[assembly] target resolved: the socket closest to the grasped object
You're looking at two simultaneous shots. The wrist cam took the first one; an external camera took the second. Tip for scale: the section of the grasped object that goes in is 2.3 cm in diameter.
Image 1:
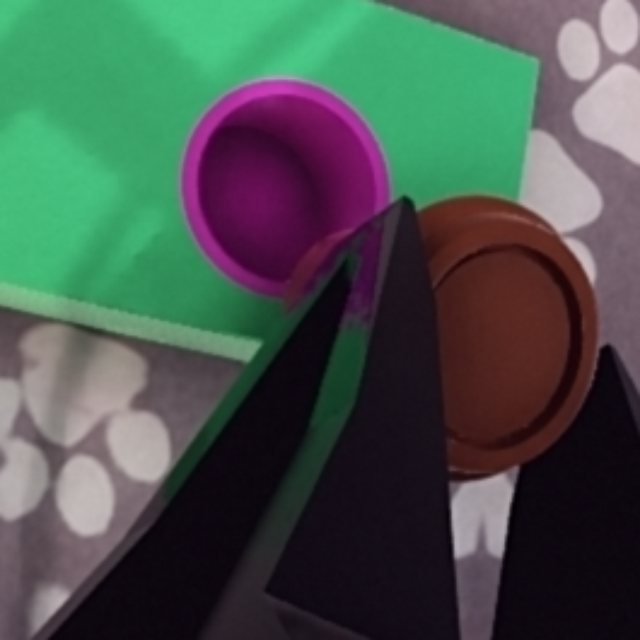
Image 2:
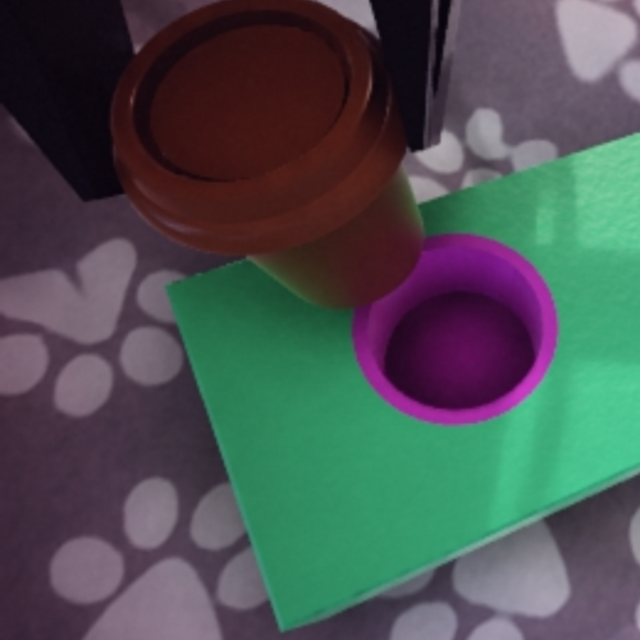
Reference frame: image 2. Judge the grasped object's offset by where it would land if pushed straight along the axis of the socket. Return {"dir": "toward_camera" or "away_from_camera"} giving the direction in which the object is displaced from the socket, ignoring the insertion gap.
{"dir": "away_from_camera"}
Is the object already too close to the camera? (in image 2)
No
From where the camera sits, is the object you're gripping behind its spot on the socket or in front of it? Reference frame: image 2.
Behind
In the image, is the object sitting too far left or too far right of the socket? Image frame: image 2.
Left
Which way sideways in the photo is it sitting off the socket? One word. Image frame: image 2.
left
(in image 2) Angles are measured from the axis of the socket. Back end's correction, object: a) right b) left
a
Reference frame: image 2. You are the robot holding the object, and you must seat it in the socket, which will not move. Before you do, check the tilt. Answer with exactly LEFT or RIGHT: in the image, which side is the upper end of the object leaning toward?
LEFT
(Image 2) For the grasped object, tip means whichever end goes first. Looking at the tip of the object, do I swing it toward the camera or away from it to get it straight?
Away
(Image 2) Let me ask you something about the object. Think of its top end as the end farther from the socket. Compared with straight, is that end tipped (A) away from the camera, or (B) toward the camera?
A
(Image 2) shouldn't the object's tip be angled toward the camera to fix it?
no
